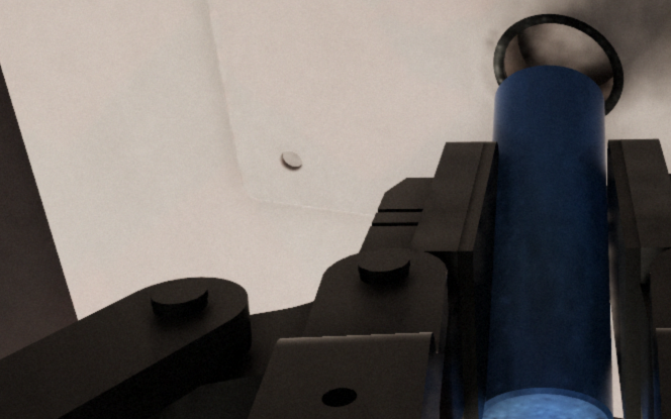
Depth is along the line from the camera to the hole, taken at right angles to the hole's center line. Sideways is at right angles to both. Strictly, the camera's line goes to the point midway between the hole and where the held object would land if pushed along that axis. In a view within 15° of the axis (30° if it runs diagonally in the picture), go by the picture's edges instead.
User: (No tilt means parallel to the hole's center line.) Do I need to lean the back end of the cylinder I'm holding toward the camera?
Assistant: Yes.
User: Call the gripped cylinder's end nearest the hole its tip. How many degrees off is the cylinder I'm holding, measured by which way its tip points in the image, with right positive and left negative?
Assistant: -17.3°
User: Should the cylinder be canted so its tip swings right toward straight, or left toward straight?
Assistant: Right
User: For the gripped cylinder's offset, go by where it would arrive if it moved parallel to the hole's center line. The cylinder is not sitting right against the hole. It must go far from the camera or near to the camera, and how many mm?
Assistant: Near to the camera, by 1.6 mm.
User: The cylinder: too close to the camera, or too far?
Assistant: Too far
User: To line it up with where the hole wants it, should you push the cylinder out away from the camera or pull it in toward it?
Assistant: Pull in
